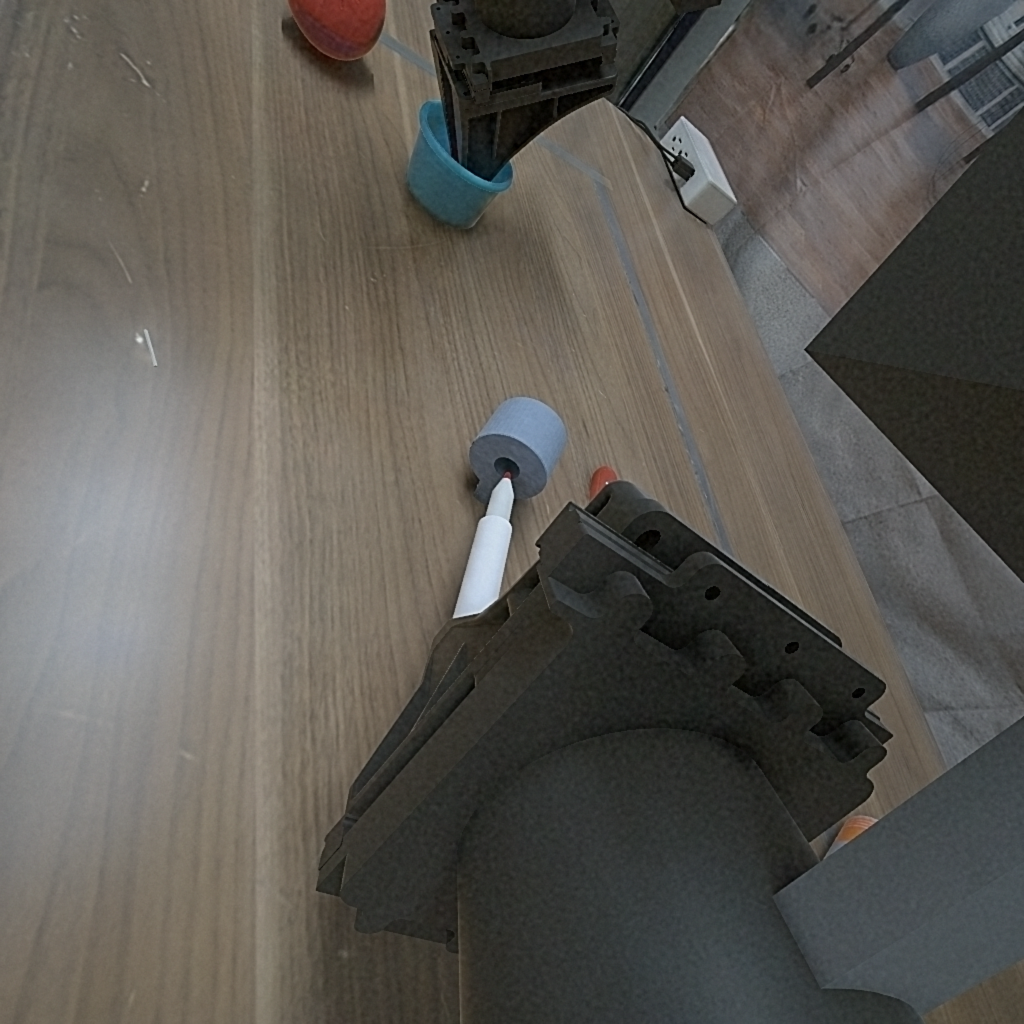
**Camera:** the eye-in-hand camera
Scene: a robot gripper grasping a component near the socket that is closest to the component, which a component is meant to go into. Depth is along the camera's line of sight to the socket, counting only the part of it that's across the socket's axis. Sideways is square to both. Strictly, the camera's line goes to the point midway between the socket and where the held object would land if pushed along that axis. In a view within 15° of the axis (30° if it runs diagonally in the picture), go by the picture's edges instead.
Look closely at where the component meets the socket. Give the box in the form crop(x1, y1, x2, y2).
crop(450, 440, 550, 540)
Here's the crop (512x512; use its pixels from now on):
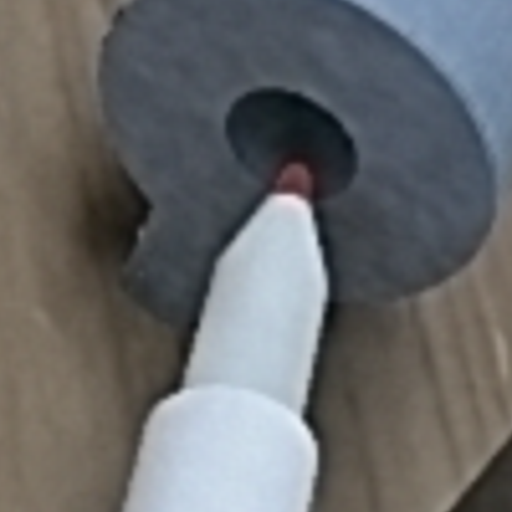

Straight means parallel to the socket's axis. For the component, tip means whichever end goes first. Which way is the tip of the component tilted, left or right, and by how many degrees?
Left, 12 degrees

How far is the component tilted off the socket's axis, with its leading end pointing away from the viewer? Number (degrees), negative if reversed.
+7

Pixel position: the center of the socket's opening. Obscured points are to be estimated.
(291, 145)

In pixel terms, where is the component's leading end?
(297, 166)

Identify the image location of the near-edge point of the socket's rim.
(316, 102)

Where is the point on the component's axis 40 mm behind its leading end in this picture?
(228, 457)

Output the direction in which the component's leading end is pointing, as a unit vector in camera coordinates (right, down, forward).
[0.15, -0.71, 0.68]

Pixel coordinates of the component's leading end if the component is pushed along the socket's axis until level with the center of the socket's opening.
(305, 153)

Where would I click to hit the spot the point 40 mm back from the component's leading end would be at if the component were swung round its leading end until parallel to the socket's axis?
(131, 444)
